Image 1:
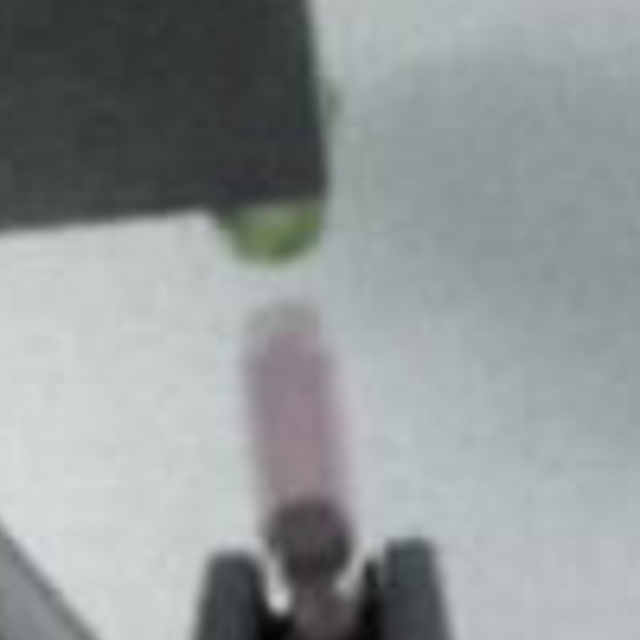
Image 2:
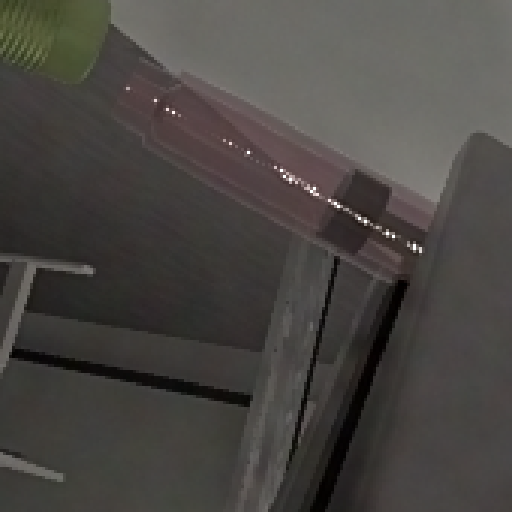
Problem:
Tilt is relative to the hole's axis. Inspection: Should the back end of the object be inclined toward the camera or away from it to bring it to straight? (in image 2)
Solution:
The back end should be inclined 17° away from the camera.

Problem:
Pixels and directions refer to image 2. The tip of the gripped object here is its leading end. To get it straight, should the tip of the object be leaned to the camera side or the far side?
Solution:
Lean it 17° to the camera side.

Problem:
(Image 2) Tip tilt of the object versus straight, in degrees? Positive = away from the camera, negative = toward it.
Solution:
+17°

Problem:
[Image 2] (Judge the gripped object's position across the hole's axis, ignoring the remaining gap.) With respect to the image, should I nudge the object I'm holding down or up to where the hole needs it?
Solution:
up

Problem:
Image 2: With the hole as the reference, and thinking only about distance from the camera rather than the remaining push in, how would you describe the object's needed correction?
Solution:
Further from the camera

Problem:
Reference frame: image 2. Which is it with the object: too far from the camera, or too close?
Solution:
Too close to the camera, 6.7 mm.

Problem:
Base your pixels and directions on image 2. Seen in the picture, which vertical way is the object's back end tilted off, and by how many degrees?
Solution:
Down, 7°

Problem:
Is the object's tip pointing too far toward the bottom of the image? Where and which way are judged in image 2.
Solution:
No

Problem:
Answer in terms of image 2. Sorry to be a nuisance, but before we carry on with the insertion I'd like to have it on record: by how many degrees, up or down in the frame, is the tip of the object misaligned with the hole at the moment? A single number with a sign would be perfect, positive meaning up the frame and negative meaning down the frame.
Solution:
+7°
